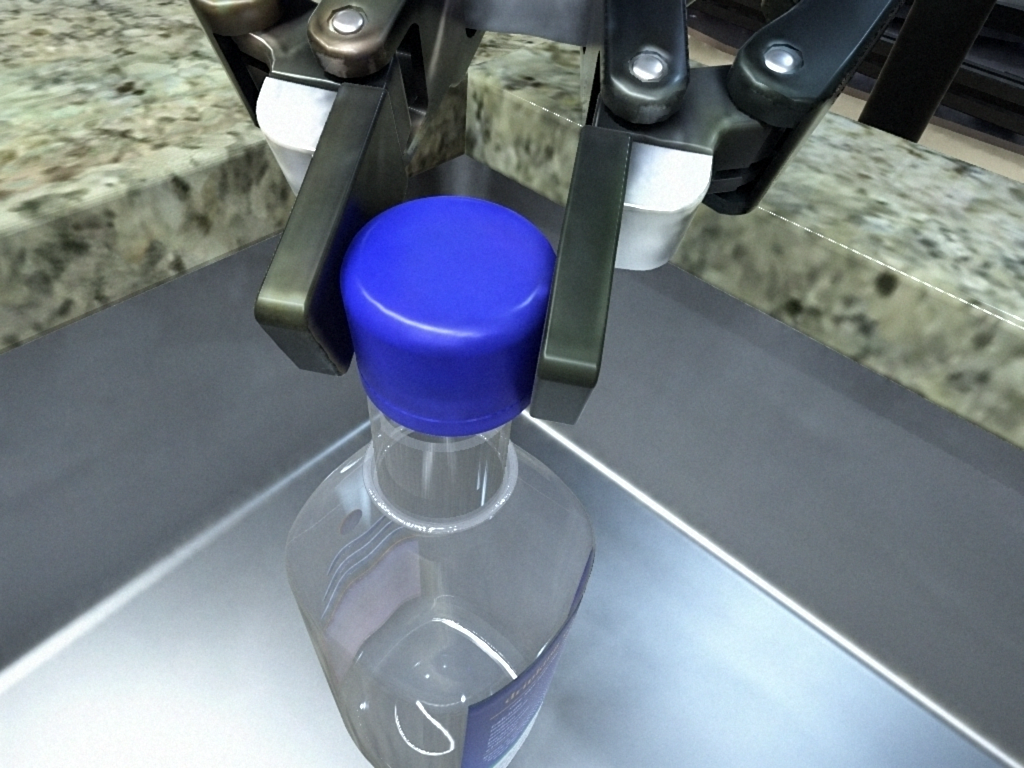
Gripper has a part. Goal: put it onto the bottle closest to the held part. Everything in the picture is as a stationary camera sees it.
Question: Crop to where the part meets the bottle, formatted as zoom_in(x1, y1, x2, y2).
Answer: zoom_in(310, 160, 650, 500)
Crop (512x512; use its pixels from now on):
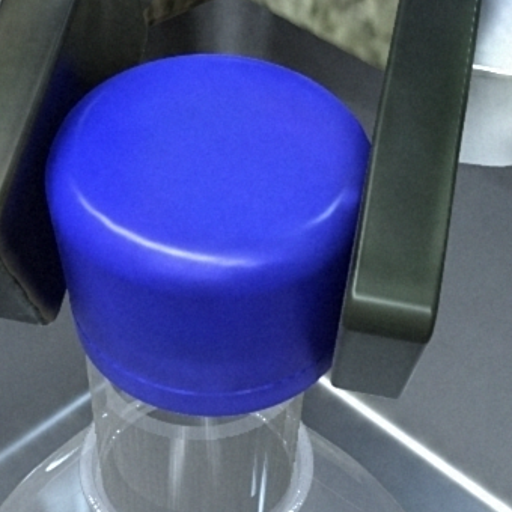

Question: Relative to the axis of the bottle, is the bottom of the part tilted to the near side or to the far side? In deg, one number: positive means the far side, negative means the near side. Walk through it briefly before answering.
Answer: If it were straight, the part would be seen about 45° from end-on
It's seen about 39° from end-on
Its upper end leans 45 - 39 = 6° to the near side, so its bottom points to the far side
So: 6

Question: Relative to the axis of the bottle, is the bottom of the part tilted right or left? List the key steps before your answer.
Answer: Bottom at (215, 300)
20 mm back along its center line: (214, 160)
If it were straight, that would be at (221, 146)
The difference has a component of 7.0 px left
At about 11.02 px/mm, that's 7.0 / 11.02 = 0.6 mm
Its upper end leans asin(0.6 / 20) = 2° that way, so its bottom points right
So: Right
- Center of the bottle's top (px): (198, 351)
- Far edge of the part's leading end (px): (217, 201)
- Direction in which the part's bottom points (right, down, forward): [-0.07, 0.60, 0.80]
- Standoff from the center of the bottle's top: 8.9 mm
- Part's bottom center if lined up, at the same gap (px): (199, 296)
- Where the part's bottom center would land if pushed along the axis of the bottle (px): (213, 355)
